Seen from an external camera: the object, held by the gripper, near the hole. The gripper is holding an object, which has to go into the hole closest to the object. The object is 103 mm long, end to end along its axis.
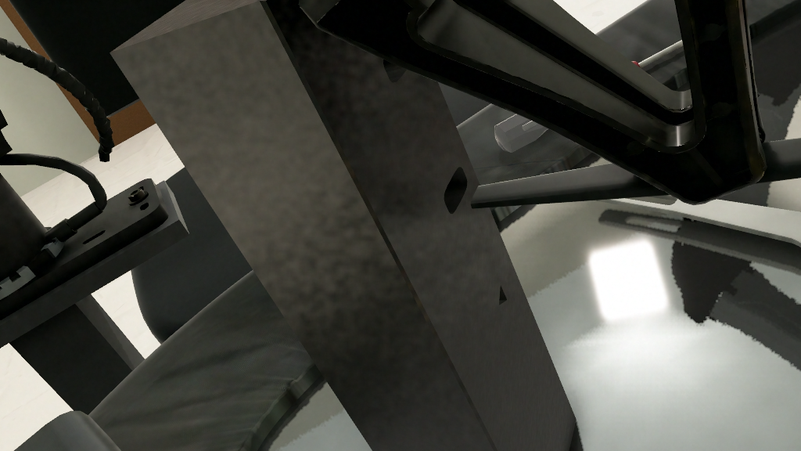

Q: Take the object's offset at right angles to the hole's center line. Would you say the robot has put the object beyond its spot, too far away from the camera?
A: No
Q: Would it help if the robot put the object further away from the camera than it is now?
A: Yes
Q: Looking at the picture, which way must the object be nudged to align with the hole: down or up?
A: Up
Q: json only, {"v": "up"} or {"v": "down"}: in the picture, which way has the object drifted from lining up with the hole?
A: {"v": "down"}
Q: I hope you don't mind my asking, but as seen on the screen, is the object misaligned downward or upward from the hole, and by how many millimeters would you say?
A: Downward, 2 mm
